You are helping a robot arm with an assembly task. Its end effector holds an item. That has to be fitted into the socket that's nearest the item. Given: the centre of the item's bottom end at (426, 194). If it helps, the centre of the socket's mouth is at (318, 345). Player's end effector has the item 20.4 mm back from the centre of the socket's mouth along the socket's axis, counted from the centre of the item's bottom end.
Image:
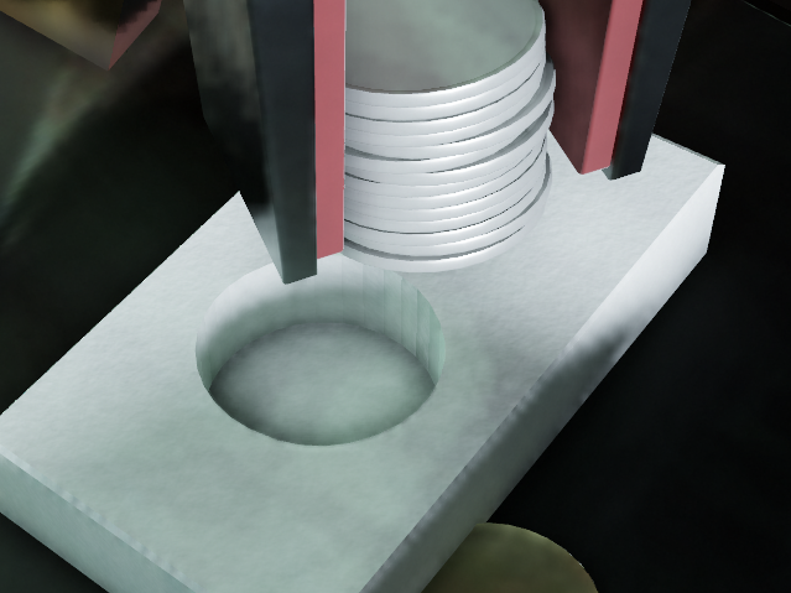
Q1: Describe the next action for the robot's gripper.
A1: Swing the item's top 4° right and 9° toward the camera, pivoting on its bottom. Shift the item 11.7 mm left and 4.0 mm toward the camera. Then guide it straight in.
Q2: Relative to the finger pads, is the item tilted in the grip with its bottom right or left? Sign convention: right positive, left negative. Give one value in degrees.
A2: -1
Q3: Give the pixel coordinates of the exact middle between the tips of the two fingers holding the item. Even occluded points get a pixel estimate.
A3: (415, 135)
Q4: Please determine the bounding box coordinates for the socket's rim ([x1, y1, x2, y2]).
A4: [196, 255, 444, 445]
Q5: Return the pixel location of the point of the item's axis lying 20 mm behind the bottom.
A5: (416, 32)
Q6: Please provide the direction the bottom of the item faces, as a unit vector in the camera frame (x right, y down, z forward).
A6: [0.15, 0.79, 0.59]
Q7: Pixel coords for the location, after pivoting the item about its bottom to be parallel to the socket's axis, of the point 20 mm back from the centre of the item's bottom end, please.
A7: (430, 50)
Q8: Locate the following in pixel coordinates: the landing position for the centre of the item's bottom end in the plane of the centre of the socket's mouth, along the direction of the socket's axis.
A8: (423, 318)
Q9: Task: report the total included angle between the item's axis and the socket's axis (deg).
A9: 9°
